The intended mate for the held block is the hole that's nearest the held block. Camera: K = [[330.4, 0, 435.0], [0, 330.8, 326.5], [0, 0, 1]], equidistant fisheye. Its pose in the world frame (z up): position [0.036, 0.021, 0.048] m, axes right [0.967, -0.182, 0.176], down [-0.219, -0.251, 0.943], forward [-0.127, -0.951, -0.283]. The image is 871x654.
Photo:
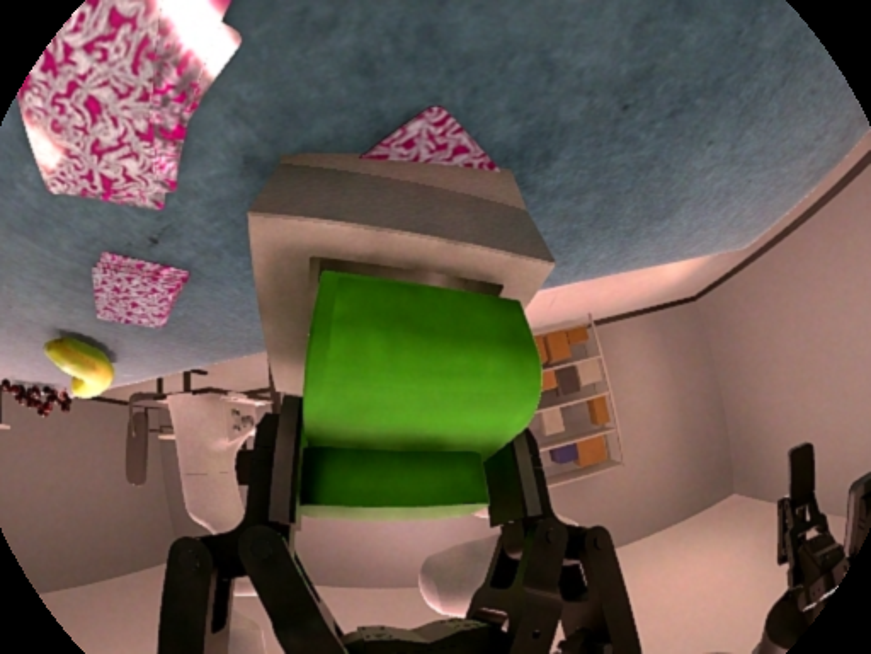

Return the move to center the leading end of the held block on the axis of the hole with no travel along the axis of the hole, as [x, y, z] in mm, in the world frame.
[-5.2, -2.3, 1.0]

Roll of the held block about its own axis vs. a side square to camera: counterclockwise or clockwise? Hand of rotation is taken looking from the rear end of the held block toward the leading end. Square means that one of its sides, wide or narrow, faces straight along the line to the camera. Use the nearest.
clockwise

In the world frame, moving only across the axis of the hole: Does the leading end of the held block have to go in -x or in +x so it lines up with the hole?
-x

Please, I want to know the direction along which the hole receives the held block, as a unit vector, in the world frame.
[0.00, -0.38, -0.92]

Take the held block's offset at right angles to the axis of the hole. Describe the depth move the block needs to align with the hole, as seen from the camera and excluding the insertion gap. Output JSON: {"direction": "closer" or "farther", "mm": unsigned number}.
{"direction": "farther", "mm": 4.0}

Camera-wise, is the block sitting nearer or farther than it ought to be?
nearer

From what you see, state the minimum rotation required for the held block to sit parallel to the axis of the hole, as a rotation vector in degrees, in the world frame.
[2, -1, 0]
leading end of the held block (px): (404,350)
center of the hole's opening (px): (392,334)
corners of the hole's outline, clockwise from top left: (309,255), (505,285), (445,382), (310,371)
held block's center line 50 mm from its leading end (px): (414,492)
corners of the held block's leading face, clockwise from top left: (321,268), (521,299), (455,397), (317,387)
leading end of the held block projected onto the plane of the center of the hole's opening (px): (403,327)
